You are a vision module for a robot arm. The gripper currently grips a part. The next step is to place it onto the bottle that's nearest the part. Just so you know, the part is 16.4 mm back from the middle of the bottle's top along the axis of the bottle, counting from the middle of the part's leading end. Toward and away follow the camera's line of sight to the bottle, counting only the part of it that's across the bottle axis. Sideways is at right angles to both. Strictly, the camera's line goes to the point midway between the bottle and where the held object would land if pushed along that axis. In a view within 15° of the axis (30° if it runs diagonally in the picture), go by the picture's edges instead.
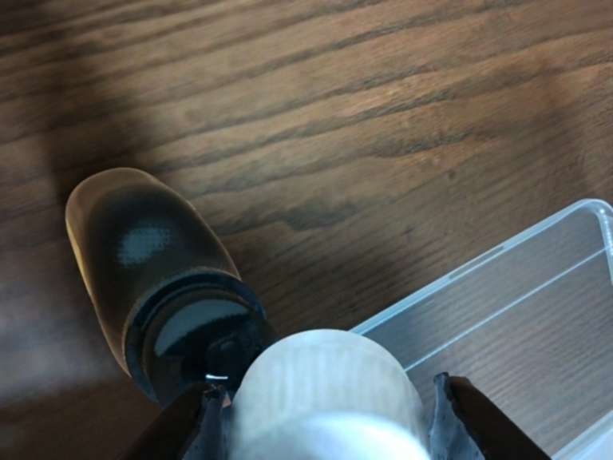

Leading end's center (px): (325,405)
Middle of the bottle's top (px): (221,370)
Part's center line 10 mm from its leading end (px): (327,445)
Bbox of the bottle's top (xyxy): [154, 307, 283, 432]
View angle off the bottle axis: 30°
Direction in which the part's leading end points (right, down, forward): [0.00, -0.34, 0.94]
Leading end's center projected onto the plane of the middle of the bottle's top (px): (286,365)
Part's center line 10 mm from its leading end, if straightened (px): (355,435)
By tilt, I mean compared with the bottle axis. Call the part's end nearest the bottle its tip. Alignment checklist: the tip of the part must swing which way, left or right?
left
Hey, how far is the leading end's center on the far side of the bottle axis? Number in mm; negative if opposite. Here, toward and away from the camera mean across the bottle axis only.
9
